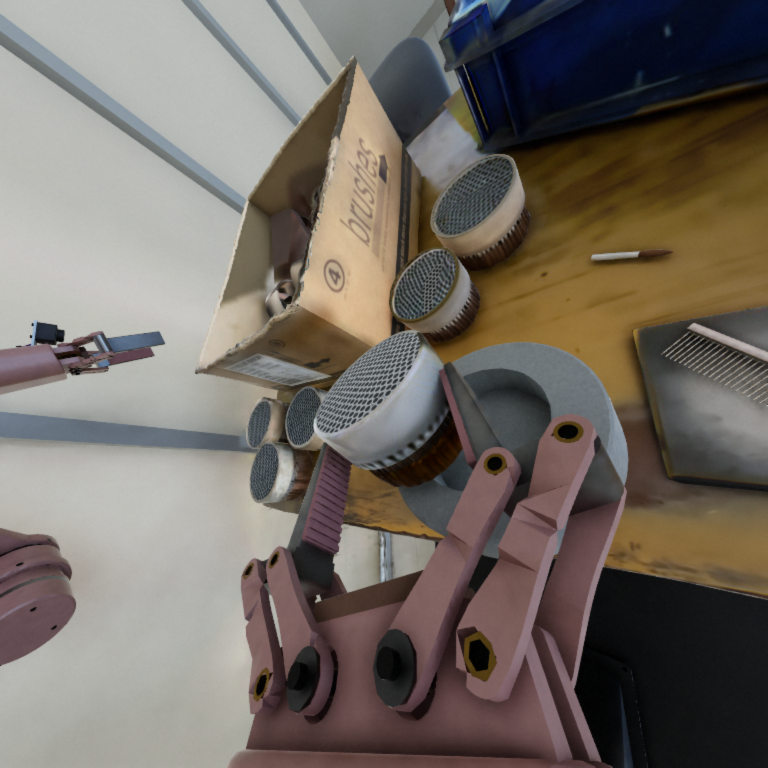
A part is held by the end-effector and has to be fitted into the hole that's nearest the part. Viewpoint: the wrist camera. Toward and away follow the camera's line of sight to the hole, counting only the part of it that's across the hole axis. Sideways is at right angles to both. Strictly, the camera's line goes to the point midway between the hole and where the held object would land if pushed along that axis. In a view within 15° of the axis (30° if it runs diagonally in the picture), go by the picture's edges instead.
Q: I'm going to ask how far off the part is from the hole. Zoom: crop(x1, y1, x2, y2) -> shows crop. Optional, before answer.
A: crop(250, 310, 640, 700)
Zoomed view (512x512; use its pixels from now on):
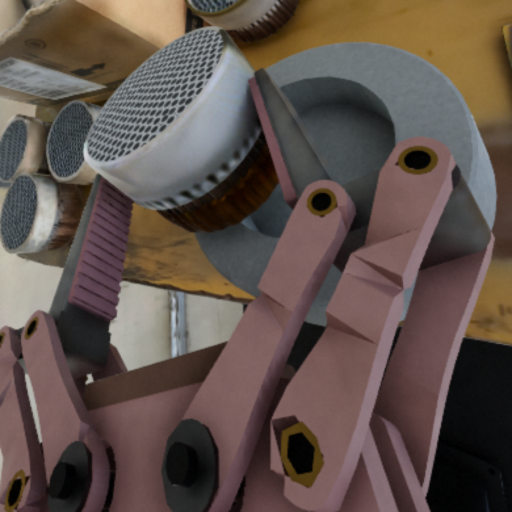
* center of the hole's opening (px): [293, 147]
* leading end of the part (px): [223, 164]
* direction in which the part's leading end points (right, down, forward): [0.63, 0.67, 0.40]
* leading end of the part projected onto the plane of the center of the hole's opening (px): [228, 168]
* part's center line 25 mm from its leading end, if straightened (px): [192, 139]

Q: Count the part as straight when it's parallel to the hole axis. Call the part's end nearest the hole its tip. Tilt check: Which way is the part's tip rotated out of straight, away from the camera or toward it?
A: The tip is rotated 5° toward the camera.

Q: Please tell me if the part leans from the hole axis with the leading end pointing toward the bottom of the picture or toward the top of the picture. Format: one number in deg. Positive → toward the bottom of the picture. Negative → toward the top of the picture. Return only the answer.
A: 5

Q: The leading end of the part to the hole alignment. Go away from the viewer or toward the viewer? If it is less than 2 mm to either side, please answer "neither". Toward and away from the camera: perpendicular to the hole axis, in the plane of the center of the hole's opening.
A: toward

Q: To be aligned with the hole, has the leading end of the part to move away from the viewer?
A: no
